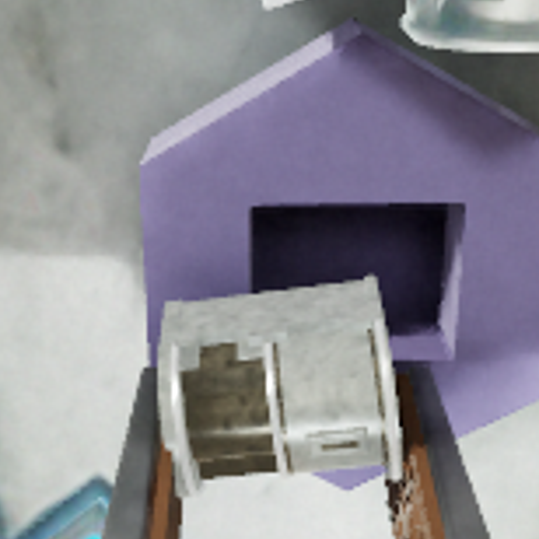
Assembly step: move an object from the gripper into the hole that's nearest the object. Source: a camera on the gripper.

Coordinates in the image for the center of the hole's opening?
(353, 284)

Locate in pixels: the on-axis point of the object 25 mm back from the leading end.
(282, 441)

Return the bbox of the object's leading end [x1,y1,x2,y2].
[164, 275, 386, 428]

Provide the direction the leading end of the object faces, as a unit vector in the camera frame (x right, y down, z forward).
[0.05, -0.53, 0.85]

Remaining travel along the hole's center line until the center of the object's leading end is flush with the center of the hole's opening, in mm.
5.9 mm

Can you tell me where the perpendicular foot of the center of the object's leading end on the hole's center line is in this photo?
(356, 295)

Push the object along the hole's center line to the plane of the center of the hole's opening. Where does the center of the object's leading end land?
(278, 342)

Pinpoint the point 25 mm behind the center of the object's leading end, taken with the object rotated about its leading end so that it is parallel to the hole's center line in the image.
(280, 419)

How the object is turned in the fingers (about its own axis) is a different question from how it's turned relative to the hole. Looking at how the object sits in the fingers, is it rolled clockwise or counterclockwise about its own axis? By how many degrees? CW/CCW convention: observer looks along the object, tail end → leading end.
Counterclockwise, 8°

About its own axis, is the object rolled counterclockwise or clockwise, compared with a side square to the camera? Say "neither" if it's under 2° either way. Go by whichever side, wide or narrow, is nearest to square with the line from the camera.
Counterclockwise

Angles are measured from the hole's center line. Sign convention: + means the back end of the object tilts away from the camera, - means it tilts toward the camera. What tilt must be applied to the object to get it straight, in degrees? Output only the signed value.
-9

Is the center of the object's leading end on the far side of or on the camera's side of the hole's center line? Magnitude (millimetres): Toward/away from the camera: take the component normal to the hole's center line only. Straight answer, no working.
Far side, 9.8 mm

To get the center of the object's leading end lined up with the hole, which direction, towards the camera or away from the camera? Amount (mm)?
Towards, 9.8 mm

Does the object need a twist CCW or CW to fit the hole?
It needs an 8° twist CW.

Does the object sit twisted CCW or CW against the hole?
It sits twisted 8° CCW.

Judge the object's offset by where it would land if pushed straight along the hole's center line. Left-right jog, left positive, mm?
-14.9 mm

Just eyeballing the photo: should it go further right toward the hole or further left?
It should go further right.
